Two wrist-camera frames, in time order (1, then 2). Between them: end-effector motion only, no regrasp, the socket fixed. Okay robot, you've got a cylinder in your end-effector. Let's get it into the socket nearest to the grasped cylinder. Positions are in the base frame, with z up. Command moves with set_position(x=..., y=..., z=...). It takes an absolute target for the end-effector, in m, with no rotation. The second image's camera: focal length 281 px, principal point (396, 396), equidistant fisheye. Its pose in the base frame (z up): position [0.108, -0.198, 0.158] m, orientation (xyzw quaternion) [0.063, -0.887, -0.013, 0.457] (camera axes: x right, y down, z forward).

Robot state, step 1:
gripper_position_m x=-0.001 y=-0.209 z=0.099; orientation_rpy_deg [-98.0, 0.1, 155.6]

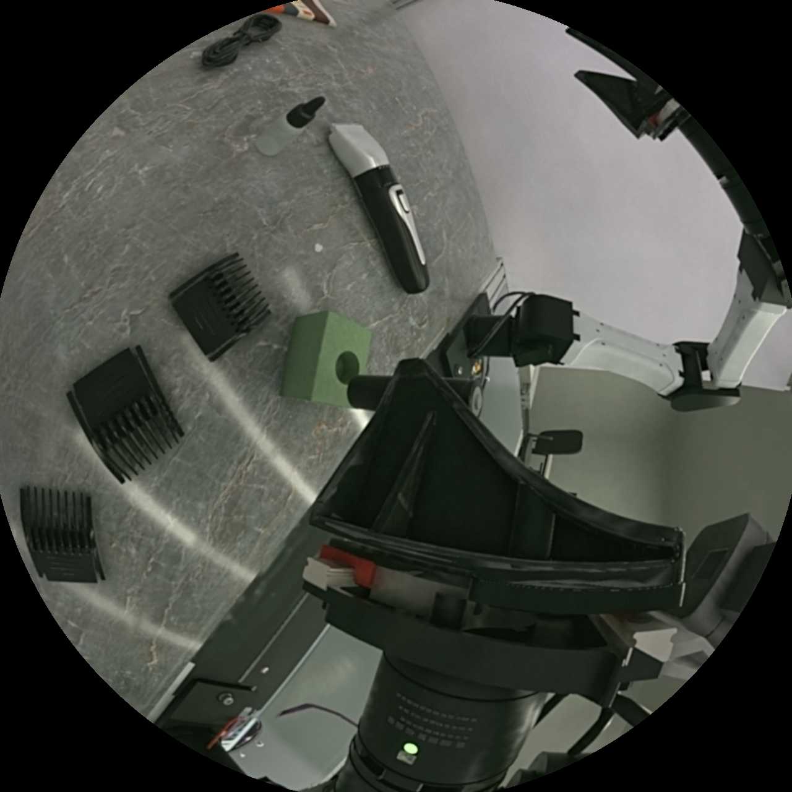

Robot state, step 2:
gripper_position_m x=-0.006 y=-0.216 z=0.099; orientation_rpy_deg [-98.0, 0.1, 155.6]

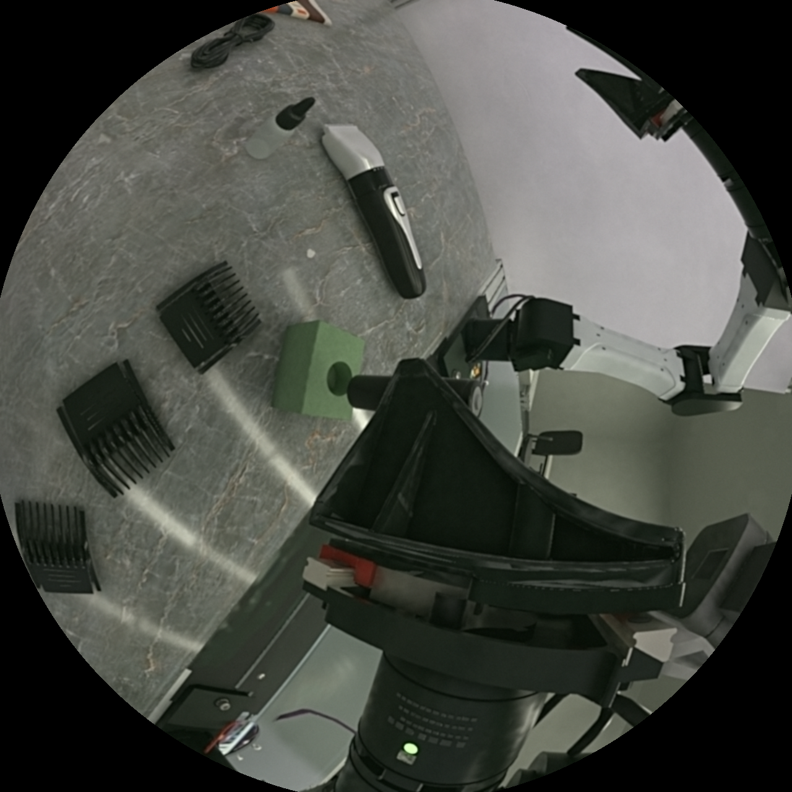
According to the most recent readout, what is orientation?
[-98.0, 0.1, 155.6]
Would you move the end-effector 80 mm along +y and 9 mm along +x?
set_position(x=0.003, y=-0.136, z=0.099)
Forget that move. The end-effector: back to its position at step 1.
set_position(x=-0.001, y=-0.209, z=0.099)
